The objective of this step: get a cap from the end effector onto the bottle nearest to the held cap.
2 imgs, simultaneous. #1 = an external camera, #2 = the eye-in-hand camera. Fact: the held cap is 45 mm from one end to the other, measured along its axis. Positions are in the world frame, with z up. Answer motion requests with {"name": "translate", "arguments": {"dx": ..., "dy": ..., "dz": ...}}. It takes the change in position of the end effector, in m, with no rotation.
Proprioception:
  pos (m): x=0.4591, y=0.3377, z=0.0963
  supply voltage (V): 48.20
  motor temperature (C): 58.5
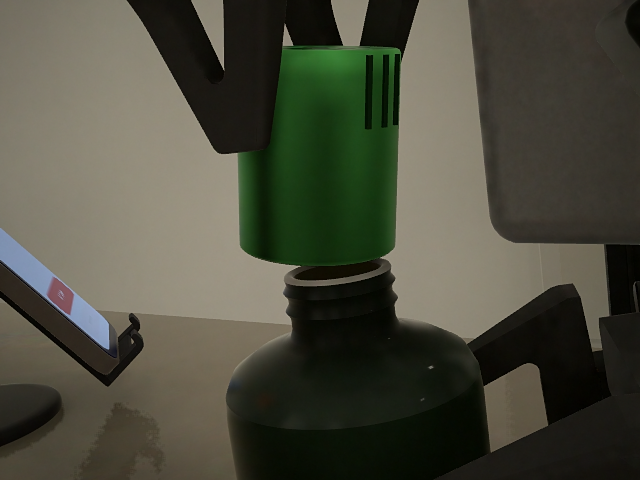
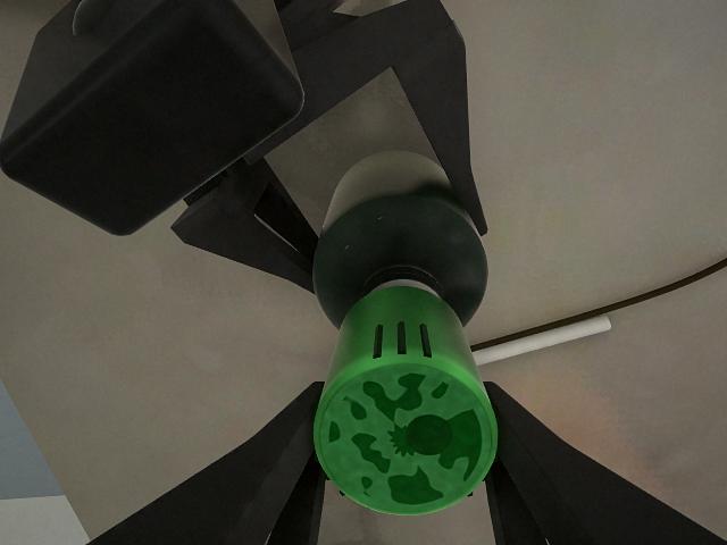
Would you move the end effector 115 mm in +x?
{"name": "translate", "arguments": {"dx": 0.1150, "dy": 0.0000, "dz": 0.0000}}
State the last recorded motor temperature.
58.5 C
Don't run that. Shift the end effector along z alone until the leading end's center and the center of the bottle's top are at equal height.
{"name": "translate", "arguments": {"dx": 0.0000, "dy": 0.0000, "dz": -0.0054}}
